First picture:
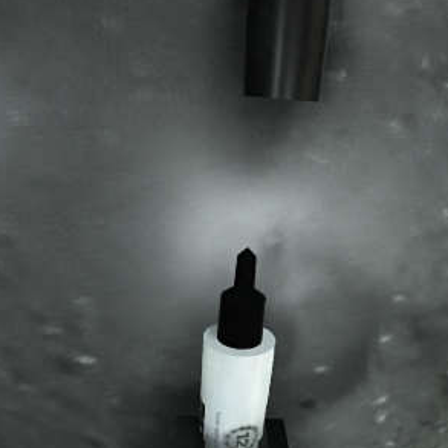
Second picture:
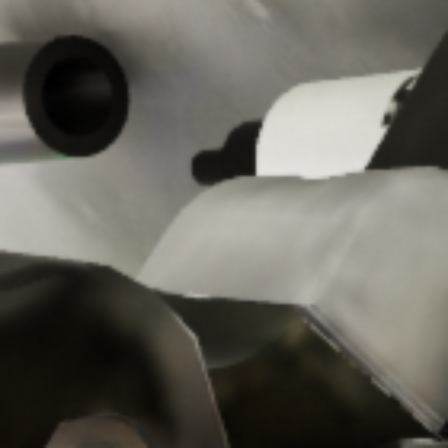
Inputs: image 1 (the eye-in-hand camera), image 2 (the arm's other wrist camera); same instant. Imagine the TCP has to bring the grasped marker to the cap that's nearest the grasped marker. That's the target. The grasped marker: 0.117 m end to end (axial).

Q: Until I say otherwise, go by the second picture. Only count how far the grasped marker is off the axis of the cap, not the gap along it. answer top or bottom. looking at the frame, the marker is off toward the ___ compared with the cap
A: bottom
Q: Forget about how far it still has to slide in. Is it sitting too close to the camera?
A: Yes
